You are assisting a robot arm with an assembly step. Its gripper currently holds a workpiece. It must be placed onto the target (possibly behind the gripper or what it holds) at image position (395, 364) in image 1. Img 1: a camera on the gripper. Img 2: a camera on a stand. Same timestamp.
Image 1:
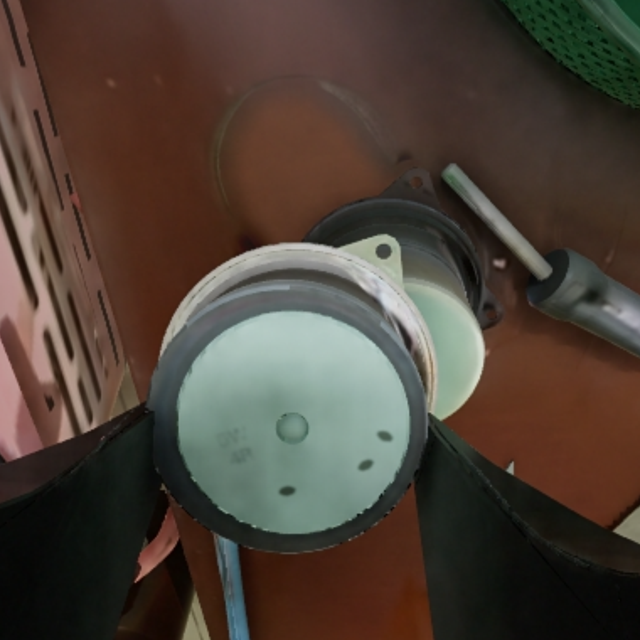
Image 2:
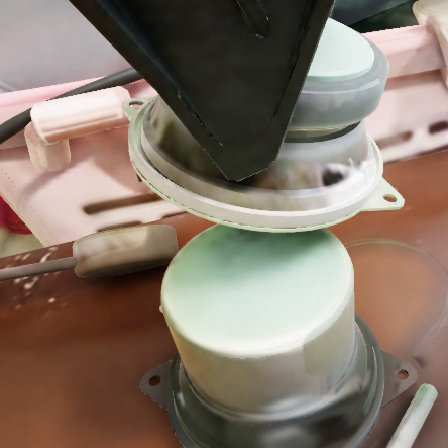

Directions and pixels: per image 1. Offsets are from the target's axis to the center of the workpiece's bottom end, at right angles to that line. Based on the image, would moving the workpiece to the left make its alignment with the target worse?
Yes
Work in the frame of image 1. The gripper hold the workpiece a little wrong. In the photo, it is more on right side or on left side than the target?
Left side
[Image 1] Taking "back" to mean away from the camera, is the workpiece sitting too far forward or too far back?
too far forward
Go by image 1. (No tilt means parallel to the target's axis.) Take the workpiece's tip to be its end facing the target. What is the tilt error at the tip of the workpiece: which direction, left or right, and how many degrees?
Left, 2°
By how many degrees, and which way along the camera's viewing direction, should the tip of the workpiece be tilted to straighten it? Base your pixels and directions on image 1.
14° toward the camera
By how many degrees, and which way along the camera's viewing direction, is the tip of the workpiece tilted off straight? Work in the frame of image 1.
14° away from the camera
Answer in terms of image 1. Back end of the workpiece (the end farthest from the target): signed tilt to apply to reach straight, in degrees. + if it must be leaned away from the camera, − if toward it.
14°
